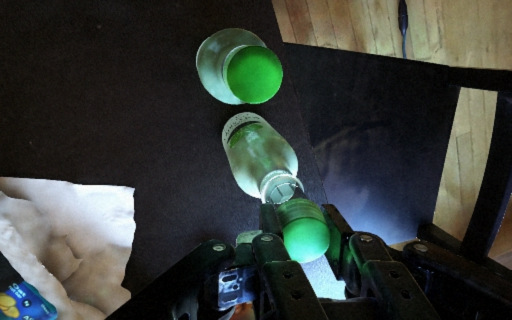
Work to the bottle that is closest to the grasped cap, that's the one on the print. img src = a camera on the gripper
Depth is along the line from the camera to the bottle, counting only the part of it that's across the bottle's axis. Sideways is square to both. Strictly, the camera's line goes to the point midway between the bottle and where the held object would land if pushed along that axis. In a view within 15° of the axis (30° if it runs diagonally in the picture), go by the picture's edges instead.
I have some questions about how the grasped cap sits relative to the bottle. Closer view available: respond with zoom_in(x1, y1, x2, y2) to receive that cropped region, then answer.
zoom_in(240, 180, 340, 280)
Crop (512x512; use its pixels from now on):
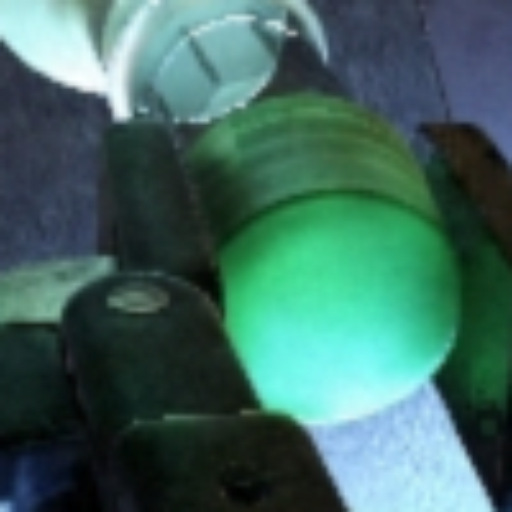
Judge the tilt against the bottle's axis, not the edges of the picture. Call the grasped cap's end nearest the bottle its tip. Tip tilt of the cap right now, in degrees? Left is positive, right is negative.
-8°
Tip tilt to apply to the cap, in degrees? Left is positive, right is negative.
+8°
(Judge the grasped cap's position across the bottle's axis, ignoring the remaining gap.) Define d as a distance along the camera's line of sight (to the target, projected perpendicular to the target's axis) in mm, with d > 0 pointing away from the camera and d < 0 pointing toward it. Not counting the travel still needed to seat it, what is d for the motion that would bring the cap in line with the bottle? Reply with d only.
-2.0
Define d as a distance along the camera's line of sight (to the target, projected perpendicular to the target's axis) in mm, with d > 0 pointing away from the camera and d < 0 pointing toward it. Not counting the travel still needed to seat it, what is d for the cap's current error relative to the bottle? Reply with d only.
2.0
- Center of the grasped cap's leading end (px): (294, 206)
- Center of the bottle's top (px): (265, 147)
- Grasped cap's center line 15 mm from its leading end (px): (323, 294)
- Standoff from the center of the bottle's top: 9.0 mm
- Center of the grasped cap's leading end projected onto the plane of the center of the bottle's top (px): (268, 164)
